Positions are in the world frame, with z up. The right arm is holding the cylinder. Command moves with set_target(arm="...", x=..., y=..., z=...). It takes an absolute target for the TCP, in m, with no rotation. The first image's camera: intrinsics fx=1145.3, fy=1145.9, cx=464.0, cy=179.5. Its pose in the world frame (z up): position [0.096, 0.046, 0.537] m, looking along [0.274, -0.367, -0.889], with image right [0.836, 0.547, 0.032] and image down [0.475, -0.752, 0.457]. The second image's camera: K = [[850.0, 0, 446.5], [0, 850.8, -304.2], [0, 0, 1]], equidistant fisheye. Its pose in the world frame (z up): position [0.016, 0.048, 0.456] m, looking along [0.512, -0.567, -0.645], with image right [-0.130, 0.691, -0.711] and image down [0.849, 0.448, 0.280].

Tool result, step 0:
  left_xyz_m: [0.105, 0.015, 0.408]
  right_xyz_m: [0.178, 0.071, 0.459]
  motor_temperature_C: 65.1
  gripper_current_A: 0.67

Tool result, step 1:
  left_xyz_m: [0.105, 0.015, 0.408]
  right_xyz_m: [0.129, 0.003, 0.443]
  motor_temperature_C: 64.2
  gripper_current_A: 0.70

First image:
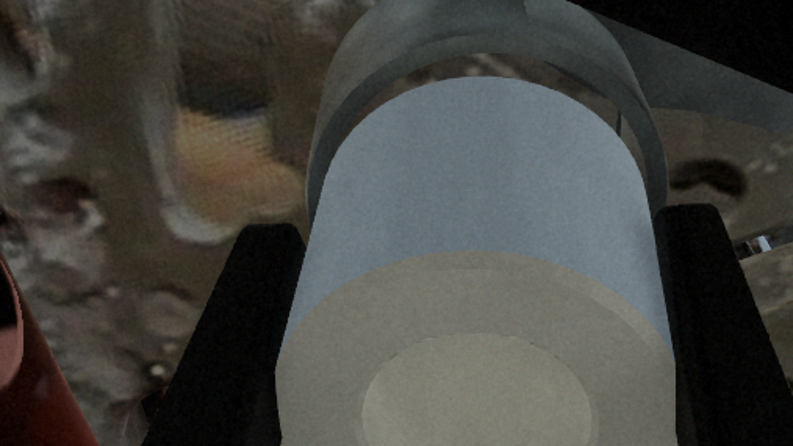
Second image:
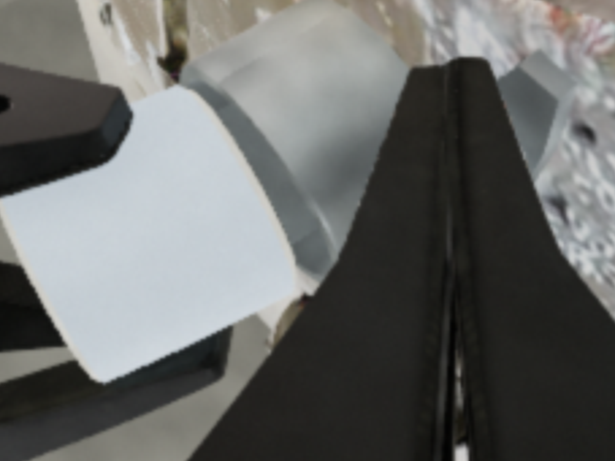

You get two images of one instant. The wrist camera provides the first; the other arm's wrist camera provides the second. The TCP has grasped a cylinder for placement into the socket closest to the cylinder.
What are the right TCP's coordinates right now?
[0.129, 0.003, 0.443]
